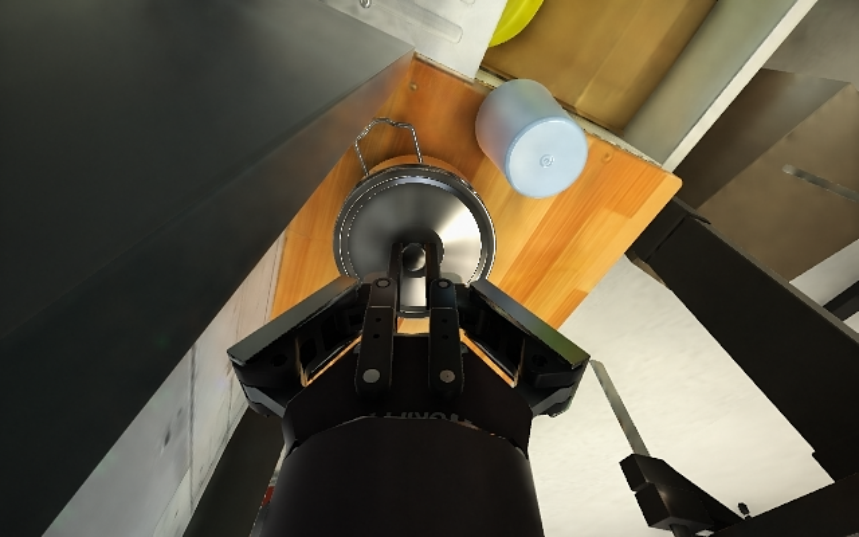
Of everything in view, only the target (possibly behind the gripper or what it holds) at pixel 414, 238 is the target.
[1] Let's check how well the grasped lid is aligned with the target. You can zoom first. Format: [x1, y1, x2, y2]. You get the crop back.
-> [260, 50, 540, 330]
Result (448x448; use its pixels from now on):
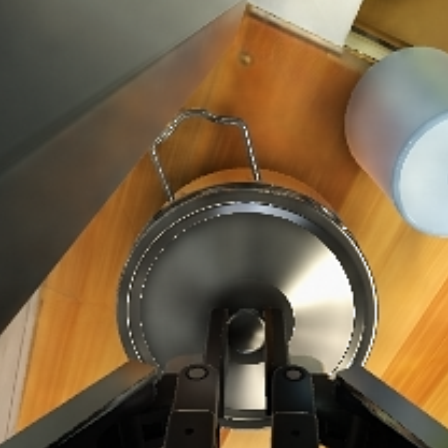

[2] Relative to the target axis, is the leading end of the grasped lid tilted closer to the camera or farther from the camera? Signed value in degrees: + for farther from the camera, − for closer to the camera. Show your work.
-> Leading end at [247, 318]
10 mm back along its center line: [247, 329]
If it were straight, that would be at [247, 333]
The difference has a component of 3.9 px closer to the camera
At about 2.24 px/mm, that's 3.9 / 2.24 = 1.7 mm
Its rear end leans asin(1.7 / 10) = 10° that way, so its leading end points farther from the camera
Answer: +10

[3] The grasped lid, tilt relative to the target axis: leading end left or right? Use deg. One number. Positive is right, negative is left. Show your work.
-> Leading end at [247, 318]
10 mm back along its center line: [247, 329]
If it were straight, that would be at [247, 333]
The difference has a component of 0.3 px left
At about 2.73 px/mm, that's 0.3 / 2.73 = 0.1 mm
Its rear end leans asin(0.1 / 10) = 1° that way, so its leading end points right
Answer: +1

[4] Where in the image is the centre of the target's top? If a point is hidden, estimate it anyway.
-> [247, 301]

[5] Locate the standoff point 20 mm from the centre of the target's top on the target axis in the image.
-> [246, 329]

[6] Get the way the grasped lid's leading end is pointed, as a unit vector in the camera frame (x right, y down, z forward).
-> [-0.01, -0.44, 0.90]

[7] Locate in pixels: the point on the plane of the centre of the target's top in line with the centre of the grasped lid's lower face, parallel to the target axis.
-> [248, 302]
